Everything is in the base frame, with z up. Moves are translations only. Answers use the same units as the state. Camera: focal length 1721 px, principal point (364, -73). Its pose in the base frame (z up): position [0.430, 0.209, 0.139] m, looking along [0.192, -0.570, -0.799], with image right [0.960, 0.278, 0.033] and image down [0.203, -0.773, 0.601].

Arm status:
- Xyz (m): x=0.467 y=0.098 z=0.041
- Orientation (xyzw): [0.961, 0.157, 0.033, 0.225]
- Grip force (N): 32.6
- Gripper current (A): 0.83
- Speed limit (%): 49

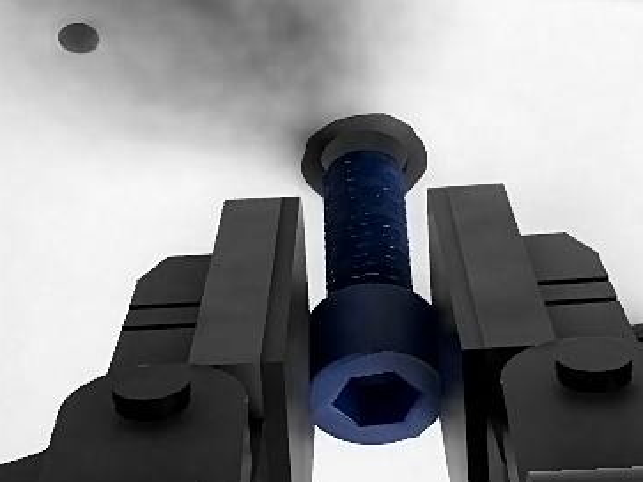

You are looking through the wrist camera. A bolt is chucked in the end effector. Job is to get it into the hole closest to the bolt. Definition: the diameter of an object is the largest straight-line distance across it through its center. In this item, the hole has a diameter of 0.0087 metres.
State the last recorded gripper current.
0.83 A
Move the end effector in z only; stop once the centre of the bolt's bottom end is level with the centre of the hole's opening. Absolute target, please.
x=0.467 y=0.098 z=0.041
